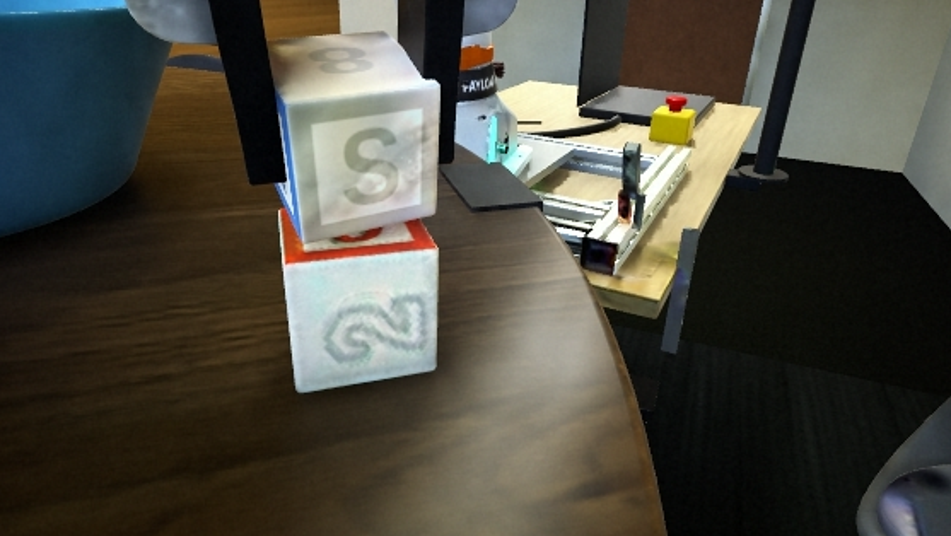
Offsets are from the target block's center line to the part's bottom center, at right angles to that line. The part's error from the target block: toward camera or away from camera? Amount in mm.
Away from camera, 7.6 mm.

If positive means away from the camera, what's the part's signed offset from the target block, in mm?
+7.6 mm

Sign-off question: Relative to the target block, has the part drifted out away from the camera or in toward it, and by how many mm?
Out away from the camera, 7.6 mm

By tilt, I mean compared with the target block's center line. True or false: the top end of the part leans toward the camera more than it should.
True

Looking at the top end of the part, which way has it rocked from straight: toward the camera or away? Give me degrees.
Toward the camera, 14°

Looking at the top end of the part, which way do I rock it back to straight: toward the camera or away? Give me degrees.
Away from the camera, 14°

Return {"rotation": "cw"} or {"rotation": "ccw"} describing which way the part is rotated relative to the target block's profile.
{"rotation": "ccw"}

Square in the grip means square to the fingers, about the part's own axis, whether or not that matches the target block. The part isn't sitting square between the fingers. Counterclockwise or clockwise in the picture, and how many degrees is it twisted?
Counterclockwise, 8°

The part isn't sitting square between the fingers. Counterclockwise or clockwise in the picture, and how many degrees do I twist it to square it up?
Clockwise, 8°
